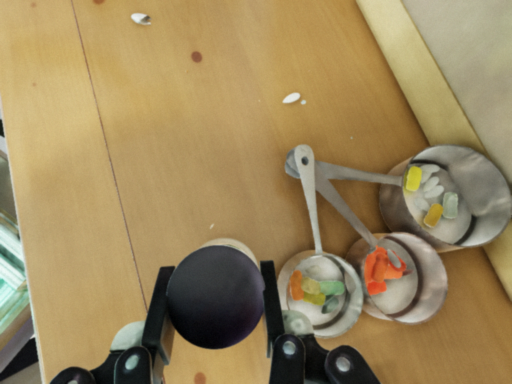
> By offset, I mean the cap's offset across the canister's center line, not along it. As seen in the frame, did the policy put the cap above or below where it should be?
Below
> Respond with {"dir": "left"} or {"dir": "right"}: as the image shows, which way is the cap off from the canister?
{"dir": "left"}
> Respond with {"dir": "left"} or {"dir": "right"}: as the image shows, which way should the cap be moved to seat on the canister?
{"dir": "right"}
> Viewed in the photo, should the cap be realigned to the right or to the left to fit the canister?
Right
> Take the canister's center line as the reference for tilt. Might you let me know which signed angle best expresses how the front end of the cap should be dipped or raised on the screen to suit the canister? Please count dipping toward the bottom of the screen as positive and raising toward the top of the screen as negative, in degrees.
+4°
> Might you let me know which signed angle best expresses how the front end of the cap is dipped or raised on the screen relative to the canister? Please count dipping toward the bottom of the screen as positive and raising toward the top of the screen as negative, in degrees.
-4°
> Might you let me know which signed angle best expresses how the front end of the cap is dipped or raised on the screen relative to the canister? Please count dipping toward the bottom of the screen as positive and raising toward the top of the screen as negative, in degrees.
-4°
